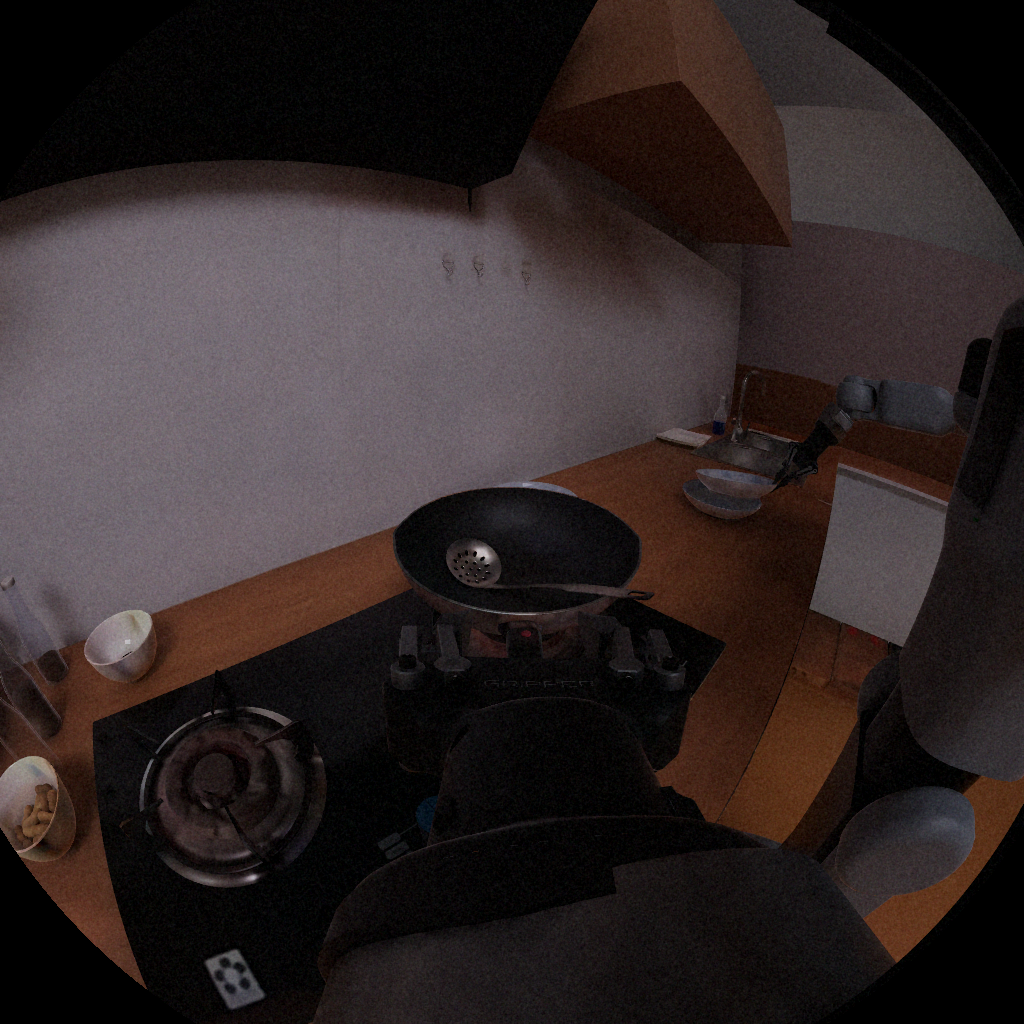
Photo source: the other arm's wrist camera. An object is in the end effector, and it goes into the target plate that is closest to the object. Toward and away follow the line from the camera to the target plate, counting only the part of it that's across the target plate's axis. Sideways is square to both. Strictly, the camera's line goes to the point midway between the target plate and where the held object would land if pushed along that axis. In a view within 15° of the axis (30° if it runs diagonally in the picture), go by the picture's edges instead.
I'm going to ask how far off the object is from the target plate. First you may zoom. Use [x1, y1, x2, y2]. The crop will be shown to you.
[620, 420, 810, 610]
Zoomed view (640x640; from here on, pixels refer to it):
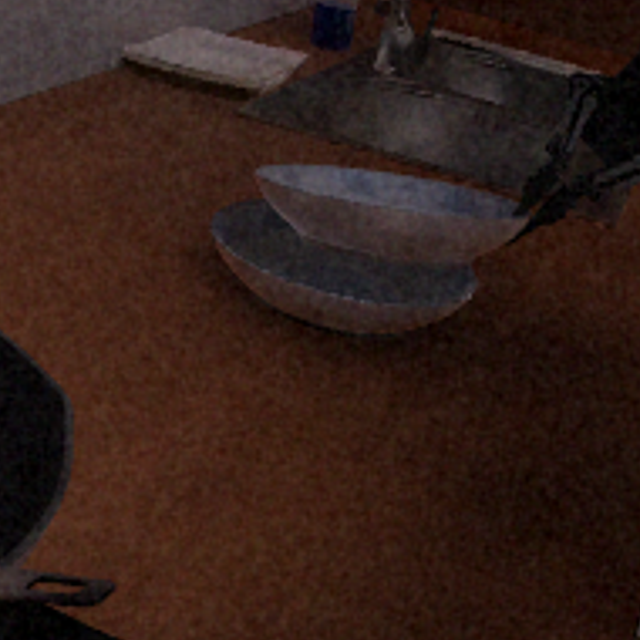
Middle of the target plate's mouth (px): (345, 247)
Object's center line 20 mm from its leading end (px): (389, 219)
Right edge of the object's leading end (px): (473, 261)
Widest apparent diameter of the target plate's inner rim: 266 px
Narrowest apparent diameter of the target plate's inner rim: 86 px
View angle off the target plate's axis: 72°
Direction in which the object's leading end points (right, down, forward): [-0.03, 0.97, 0.25]

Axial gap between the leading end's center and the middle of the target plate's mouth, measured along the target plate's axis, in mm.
Unclear at this size: about 0 to 43 mm. A closer look would settle it.
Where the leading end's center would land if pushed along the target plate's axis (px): (381, 264)
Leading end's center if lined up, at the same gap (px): (348, 231)

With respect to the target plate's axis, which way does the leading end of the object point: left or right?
Right

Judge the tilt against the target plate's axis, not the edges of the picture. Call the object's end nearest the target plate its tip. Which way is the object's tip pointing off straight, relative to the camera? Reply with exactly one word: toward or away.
toward
